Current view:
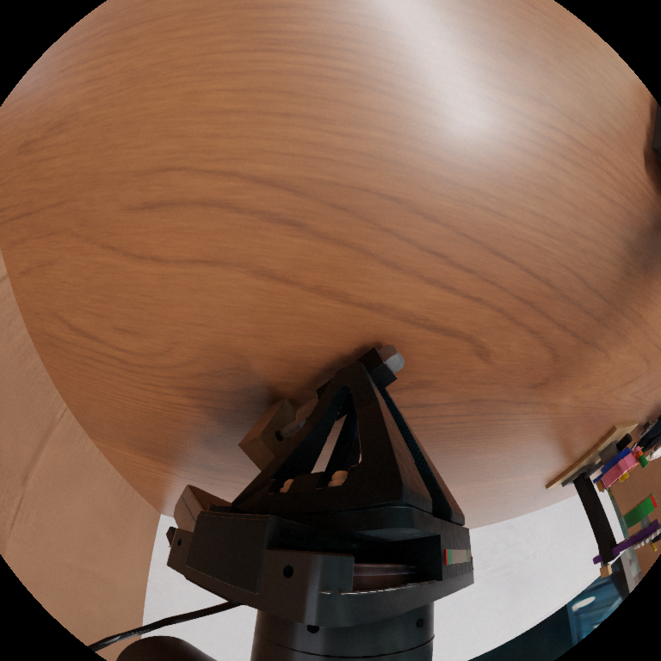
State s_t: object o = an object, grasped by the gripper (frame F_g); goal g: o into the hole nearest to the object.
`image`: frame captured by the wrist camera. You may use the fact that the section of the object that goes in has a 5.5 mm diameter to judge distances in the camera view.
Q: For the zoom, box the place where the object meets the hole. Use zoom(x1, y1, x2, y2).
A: zoom(240, 380, 340, 480)
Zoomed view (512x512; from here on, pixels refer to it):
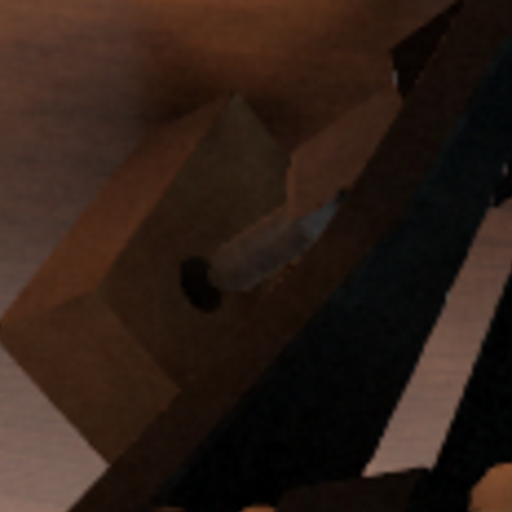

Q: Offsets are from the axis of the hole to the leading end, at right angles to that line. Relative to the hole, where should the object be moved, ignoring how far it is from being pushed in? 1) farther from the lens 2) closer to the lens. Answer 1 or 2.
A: 1

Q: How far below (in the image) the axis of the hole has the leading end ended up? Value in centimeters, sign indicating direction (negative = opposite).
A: 0.0

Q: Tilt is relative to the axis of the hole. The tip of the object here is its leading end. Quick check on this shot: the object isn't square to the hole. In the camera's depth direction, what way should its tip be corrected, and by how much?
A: Away from the camera, 7°

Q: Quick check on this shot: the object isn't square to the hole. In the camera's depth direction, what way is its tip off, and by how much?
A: Toward the camera, 7°

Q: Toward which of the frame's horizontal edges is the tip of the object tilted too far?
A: Toward the bottom edge

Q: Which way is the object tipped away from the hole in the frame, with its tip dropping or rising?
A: dropping
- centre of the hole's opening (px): (201, 284)
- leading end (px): (214, 281)
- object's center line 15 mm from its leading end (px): (315, 214)
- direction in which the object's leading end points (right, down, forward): [-0.77, 0.61, 0.18]
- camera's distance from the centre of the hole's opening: 16.1 cm
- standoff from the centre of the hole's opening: 0.3 cm
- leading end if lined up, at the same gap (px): (221, 275)
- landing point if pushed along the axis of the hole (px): (194, 289)
